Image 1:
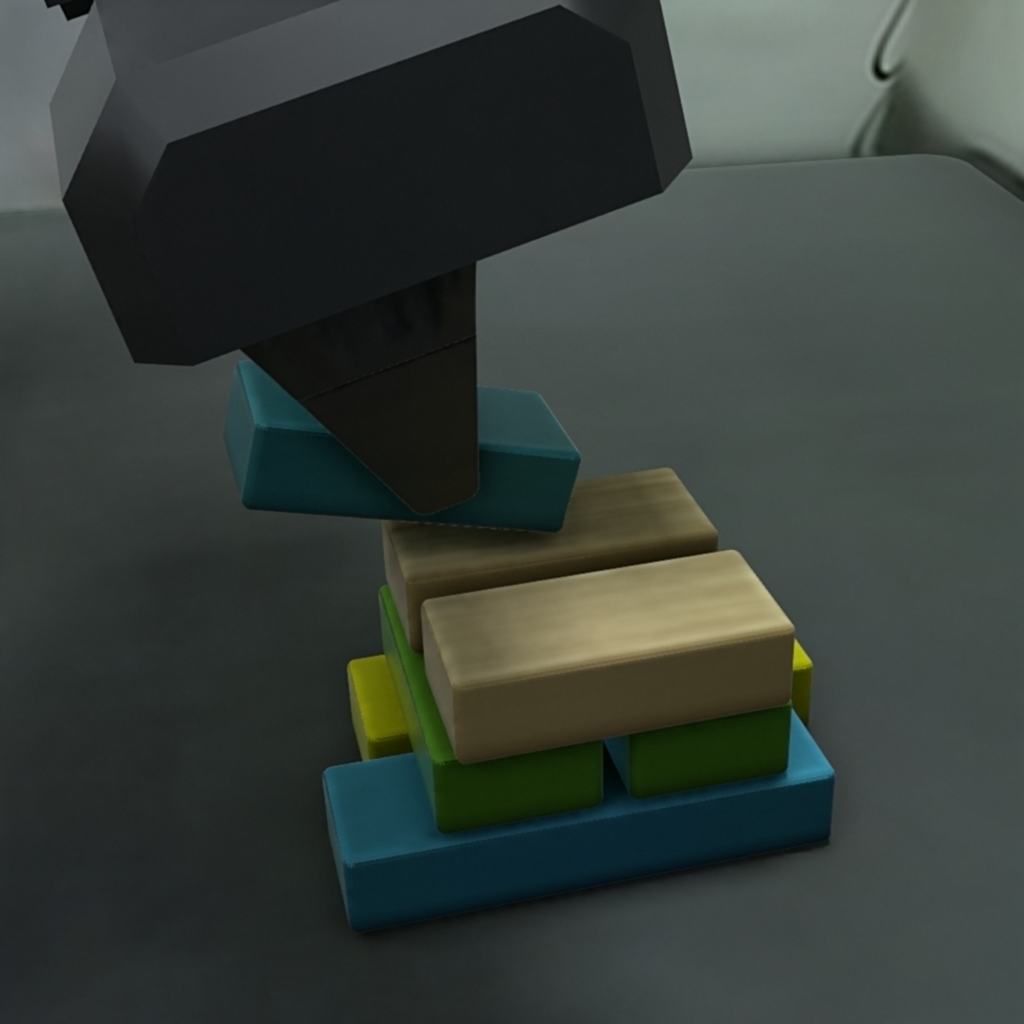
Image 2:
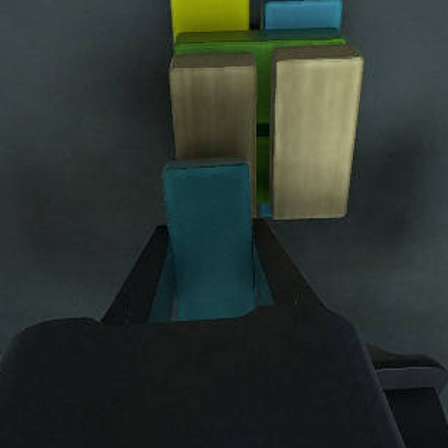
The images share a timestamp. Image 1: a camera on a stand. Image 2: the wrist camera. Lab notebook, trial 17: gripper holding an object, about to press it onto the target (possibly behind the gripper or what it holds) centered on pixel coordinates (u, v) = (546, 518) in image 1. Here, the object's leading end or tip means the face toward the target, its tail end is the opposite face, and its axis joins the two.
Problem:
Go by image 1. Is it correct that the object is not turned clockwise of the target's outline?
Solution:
Yes
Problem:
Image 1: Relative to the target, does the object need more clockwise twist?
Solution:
Yes.
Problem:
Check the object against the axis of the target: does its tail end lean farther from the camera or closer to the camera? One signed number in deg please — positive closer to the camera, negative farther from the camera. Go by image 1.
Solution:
-2.4
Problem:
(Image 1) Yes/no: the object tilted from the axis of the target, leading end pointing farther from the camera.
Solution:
No
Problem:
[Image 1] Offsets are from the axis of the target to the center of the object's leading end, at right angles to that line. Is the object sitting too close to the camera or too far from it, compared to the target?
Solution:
Too close
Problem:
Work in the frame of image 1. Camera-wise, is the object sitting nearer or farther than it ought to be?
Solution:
nearer
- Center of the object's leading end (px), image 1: (391, 488)
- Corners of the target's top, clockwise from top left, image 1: (378, 506), (672, 462), (722, 530), (405, 581)
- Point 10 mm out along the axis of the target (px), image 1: (545, 468)
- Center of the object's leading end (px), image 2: (212, 238)
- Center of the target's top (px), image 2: (216, 153)
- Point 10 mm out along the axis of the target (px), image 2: (215, 168)
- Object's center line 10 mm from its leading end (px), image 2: (212, 248)
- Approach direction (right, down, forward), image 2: [0.01, -0.60, 0.80]
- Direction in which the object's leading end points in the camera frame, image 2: [0.01, -0.36, 0.93]
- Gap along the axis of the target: 9.4 mm
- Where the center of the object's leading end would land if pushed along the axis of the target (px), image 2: (212, 223)
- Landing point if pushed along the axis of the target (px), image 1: (394, 535)
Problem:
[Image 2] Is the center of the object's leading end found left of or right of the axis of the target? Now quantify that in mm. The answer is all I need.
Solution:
0.7 mm left
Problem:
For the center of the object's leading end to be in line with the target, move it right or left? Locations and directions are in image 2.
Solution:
Right
